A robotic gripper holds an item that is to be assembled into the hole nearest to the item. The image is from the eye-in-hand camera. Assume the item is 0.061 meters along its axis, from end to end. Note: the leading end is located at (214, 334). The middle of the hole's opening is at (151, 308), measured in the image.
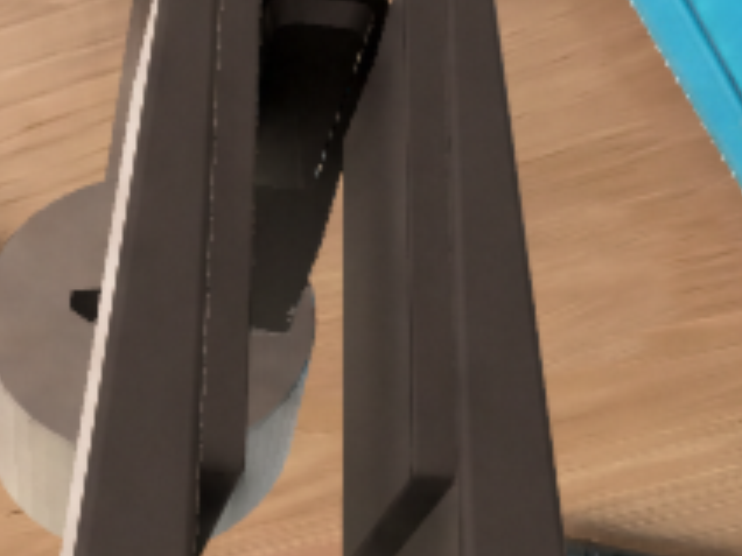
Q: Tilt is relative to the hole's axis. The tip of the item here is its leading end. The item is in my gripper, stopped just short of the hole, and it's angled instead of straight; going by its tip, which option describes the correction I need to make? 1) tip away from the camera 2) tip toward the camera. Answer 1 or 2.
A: 2
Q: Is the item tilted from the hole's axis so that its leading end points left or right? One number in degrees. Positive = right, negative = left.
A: -5
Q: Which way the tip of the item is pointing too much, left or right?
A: It points too much to the left.
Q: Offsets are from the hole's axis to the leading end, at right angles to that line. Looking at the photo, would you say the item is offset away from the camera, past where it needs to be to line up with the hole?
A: No
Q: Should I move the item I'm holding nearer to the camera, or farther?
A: I should move it farther.
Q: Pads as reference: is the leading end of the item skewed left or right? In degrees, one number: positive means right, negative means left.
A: 0
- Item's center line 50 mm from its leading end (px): (305, 67)
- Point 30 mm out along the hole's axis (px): (164, 152)
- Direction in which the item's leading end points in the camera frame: [-0.27, 0.55, 0.79]
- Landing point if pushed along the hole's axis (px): (205, 395)
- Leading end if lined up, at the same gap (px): (156, 244)
